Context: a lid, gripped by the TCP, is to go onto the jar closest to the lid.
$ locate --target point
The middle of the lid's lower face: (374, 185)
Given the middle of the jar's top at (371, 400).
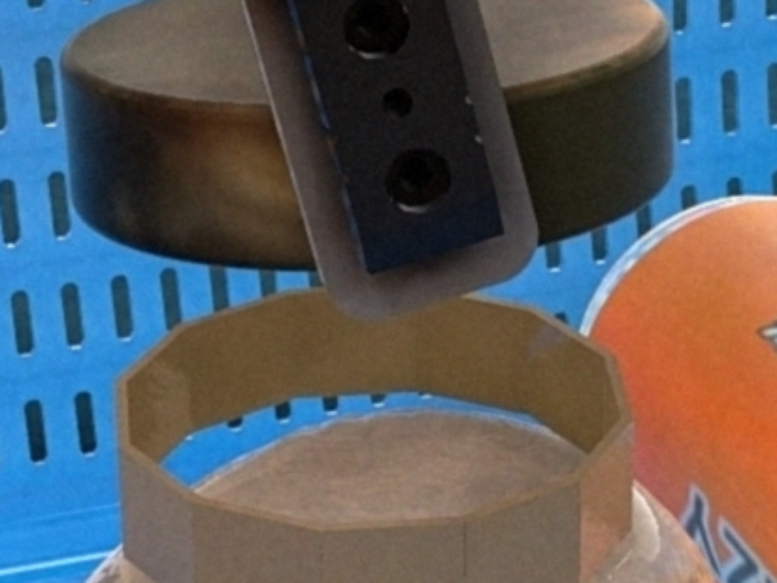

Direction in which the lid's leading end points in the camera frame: [0.04, 0.94, 0.33]
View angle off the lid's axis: 74.2°
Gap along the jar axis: 26.8 mm
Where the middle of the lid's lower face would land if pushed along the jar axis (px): (378, 402)

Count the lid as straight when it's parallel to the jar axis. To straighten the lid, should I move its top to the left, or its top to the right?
Top to the right

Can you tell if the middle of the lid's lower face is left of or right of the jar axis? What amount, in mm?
Right, 0.8 mm

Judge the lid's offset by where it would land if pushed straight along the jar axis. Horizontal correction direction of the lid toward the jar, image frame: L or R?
L

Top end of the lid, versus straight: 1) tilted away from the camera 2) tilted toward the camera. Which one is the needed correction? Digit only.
2
